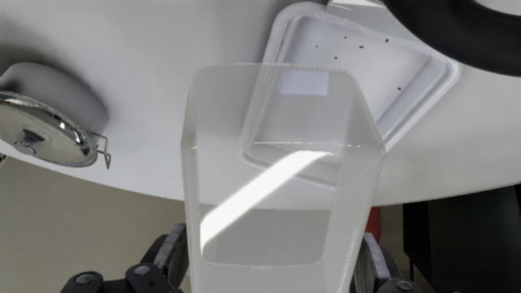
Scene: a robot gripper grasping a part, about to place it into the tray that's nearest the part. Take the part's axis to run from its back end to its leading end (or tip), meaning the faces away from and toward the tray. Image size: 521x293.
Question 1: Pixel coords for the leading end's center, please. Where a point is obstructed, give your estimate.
(267,182)

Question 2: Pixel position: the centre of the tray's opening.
(323,124)

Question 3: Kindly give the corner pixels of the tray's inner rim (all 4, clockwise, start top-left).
(290,7), (463,64), (342,191), (239,160)

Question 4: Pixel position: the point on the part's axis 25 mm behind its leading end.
(269,210)

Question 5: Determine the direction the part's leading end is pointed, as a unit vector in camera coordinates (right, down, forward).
[-0.03, -0.52, 0.86]

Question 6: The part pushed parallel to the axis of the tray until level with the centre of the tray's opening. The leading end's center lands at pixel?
(281,121)

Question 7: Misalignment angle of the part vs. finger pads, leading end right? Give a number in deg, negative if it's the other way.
-4

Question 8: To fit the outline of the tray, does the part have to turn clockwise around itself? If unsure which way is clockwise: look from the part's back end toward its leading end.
Yes

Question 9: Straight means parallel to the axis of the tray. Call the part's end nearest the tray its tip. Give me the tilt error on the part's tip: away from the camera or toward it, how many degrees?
Away from the camera, 25°

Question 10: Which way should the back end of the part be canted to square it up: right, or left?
It should be canted left.

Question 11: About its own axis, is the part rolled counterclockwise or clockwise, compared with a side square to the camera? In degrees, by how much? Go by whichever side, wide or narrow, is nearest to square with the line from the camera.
7° clockwise

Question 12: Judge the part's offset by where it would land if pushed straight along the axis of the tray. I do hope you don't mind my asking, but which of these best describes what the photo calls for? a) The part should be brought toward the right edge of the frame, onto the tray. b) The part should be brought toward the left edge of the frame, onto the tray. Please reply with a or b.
a

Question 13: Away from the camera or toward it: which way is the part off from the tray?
away

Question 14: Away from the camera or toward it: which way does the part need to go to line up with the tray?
toward

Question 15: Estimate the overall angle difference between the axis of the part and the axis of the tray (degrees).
27
